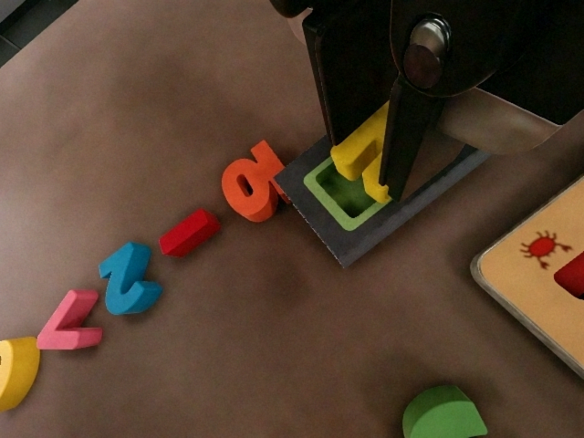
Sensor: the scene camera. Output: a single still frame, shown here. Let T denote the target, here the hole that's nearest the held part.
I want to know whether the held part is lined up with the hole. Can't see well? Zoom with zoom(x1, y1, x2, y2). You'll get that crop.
zoom(230, 0, 540, 310)
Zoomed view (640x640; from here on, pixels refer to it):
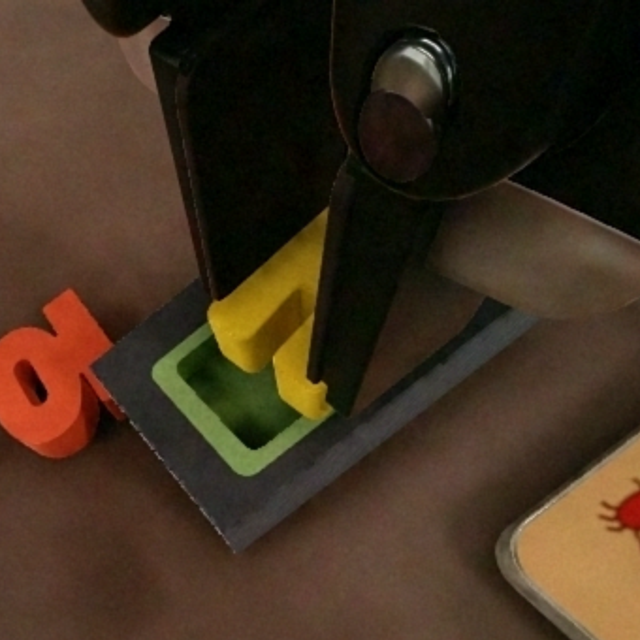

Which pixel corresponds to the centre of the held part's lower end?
(331, 314)

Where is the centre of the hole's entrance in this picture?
(282, 350)

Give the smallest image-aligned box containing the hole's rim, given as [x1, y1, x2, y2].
[171, 256, 411, 454]

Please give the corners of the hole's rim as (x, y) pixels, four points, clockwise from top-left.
(171, 367), (309, 256), (411, 330), (252, 454)

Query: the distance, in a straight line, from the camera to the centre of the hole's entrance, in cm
8.4 cm

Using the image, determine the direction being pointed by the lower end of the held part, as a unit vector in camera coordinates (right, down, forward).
[0.37, 0.25, 0.89]

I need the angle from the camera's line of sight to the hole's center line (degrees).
31°

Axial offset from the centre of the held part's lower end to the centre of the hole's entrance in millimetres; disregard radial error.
3.6 mm

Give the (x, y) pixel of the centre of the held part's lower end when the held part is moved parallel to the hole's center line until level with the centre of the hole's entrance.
(328, 327)

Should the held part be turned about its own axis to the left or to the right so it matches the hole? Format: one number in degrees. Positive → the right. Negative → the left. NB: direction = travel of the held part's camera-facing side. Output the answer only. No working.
-6

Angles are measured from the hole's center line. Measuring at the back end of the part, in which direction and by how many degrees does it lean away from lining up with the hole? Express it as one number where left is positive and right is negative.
+4°

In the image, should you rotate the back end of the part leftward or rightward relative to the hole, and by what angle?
Rightward, 4°

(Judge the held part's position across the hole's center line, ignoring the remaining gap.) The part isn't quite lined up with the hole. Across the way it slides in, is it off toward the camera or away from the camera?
away

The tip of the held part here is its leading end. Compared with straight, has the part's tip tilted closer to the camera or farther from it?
Farther from the camera.

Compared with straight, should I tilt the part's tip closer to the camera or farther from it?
Closer to the camera.
